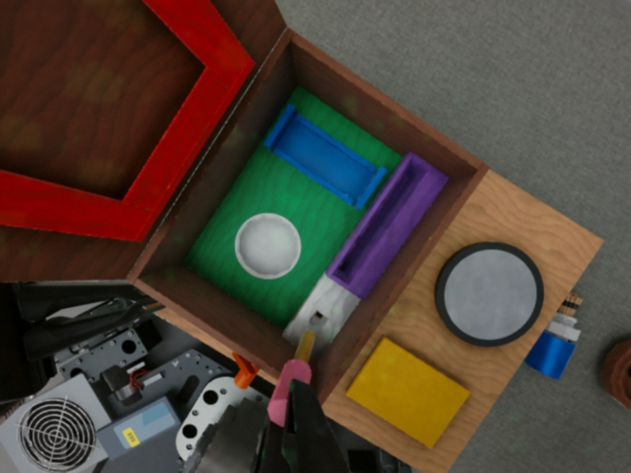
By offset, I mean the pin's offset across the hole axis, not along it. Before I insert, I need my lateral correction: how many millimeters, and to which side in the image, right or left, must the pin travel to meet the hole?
4.5 mm, right
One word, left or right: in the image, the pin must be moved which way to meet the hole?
right
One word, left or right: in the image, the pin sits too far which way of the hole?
left
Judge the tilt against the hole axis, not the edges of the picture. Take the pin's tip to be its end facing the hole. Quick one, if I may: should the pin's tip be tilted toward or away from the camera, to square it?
Away
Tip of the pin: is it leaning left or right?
Right.
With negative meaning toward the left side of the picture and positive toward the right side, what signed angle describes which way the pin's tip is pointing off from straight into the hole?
+8°
